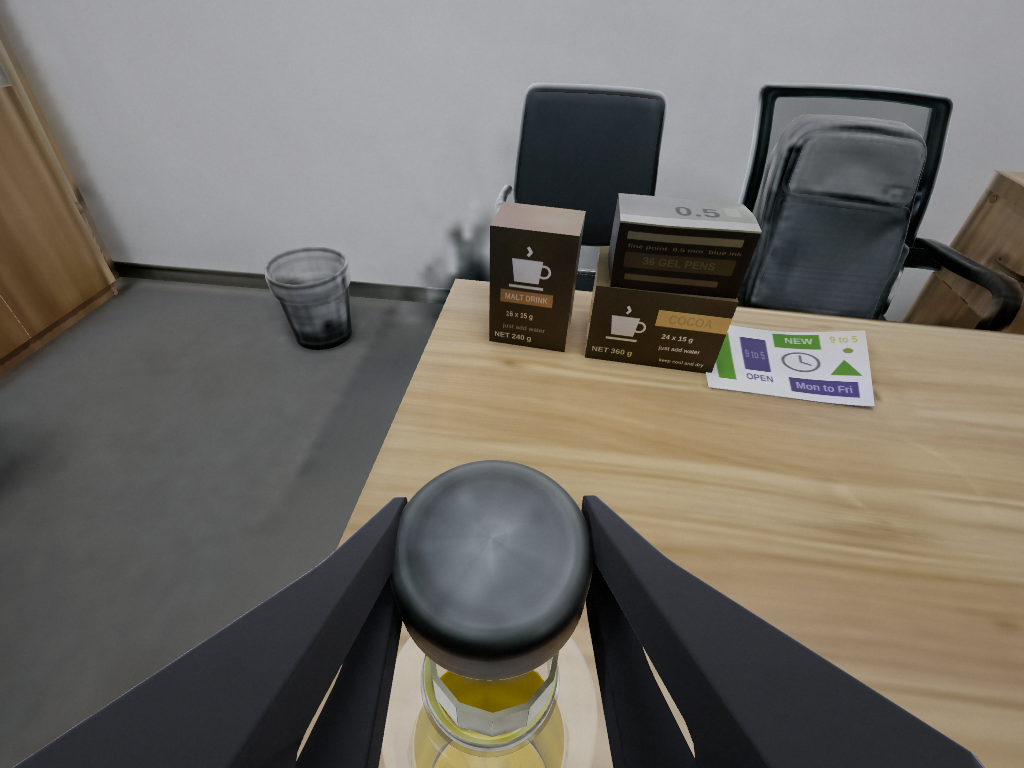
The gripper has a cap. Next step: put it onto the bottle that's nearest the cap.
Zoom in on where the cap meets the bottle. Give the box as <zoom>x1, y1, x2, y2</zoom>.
<zoom>360, 408, 720, 768</zoom>
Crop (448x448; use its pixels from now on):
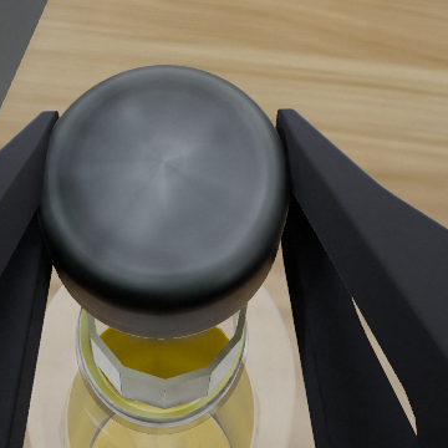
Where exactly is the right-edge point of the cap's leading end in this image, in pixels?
[280, 209]
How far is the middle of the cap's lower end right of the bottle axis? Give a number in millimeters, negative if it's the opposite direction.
-0.9
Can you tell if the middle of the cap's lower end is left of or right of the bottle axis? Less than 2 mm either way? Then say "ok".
ok
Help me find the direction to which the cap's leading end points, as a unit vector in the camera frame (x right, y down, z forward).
[-0.02, 0.69, 0.73]
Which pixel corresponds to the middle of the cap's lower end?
[164, 208]
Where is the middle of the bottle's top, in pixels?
[167, 291]
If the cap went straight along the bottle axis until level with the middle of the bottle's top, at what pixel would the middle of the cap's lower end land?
[162, 292]
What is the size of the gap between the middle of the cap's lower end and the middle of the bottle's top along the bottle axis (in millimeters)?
35.6
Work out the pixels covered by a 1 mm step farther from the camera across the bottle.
4.8
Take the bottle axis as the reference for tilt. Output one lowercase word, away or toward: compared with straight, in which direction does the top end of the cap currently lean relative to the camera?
toward
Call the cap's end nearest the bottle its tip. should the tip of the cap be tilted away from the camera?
no
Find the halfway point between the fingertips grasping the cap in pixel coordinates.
[168, 135]
